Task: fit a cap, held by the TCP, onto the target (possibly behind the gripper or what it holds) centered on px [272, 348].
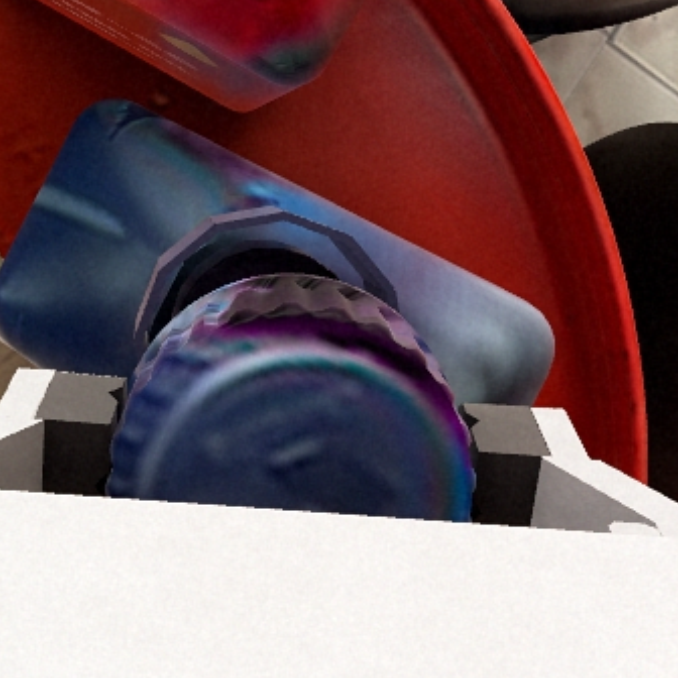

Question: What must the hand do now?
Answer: Tilt the cap's rear end 5.0 deg right, pivoting on its leading end. Move the cap 1 mm left and 11 mm up in the image. Then slide it straight on.
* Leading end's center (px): (288, 440)
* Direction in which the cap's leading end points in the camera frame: [-0.06, -0.06, 1.00]
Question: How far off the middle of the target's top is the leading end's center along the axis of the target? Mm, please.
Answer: Unclear when looking along the axis: about 7 to 26 mm. A look from the side would settle it.
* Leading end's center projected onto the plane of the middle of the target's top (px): (278, 419)
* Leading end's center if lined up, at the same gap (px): (282, 363)
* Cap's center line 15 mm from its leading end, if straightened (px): (301, 467)
